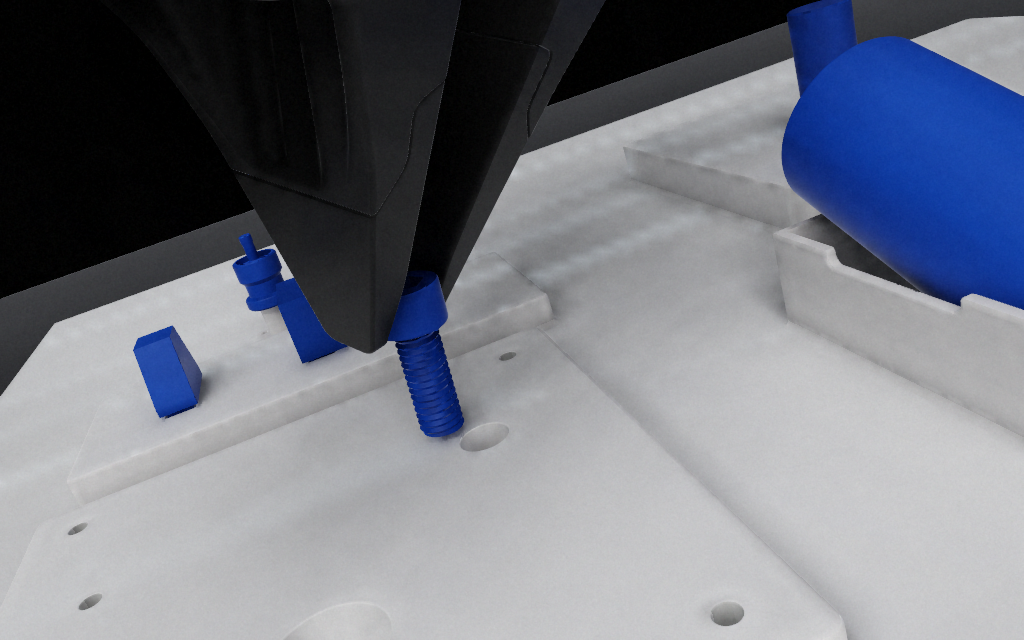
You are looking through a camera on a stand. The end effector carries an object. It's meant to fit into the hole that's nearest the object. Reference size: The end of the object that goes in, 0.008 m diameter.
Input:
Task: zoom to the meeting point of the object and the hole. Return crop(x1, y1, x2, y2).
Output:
crop(340, 290, 590, 540)
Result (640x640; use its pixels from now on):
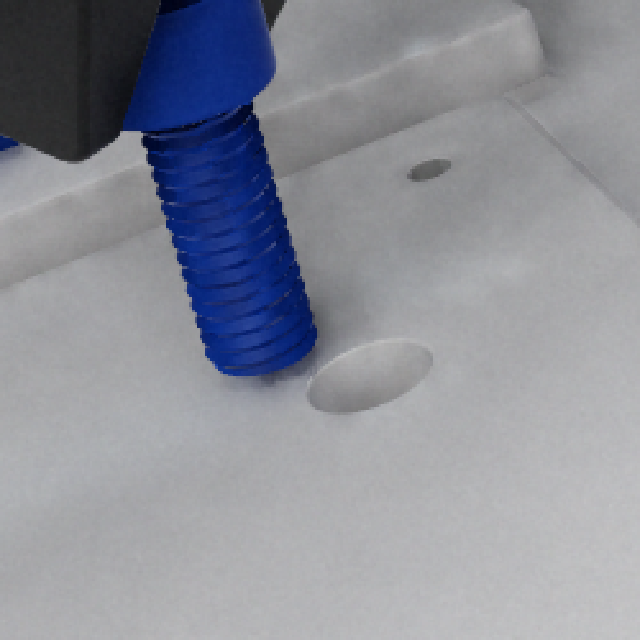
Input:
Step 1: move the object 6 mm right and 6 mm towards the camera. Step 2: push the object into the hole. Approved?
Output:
No. Tilt the object's rear end 4° left, pivoting on its leading end. Then make that move, and guide it straight in.
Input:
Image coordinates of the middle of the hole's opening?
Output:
x=368, y=374
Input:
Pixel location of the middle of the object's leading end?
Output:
x=263, y=347
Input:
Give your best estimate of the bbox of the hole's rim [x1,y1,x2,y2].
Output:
[307, 338, 430, 411]
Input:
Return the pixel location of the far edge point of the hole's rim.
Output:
x=357, y=346
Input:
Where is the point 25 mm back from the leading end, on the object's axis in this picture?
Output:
x=169, y=27
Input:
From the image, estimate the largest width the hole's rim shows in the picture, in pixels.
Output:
128 px
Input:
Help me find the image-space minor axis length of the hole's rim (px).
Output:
60 px
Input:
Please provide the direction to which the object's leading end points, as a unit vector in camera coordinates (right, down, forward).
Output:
[0.22, 0.90, 0.37]
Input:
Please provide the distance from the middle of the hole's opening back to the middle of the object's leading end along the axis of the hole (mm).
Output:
2 mm
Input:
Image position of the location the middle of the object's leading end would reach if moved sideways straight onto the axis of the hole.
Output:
x=361, y=354
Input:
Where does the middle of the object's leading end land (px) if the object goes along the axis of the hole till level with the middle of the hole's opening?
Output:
x=270, y=366
